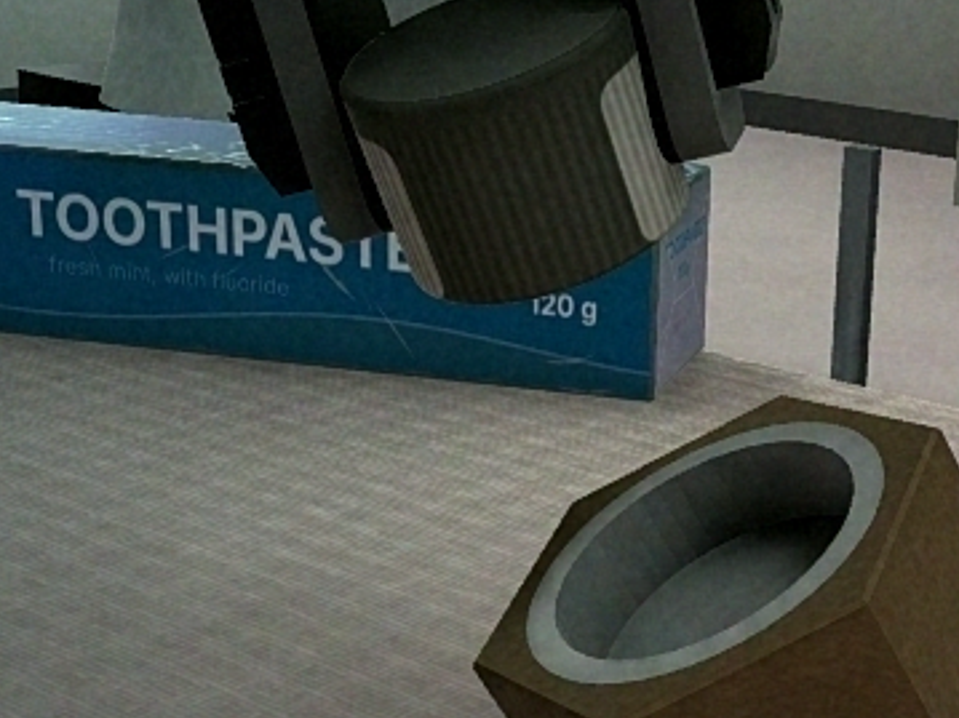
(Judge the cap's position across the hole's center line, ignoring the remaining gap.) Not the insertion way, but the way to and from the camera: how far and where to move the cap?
14.8 mm closer to the camera
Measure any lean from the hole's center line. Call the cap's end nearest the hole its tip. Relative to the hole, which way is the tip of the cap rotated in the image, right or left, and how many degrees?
Left, 10 degrees
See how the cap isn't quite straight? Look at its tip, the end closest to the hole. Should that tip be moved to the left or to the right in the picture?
Right
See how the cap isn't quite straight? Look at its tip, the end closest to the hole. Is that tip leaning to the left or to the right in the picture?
Left
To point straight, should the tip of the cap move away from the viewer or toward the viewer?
toward
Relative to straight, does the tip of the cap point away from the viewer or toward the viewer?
away
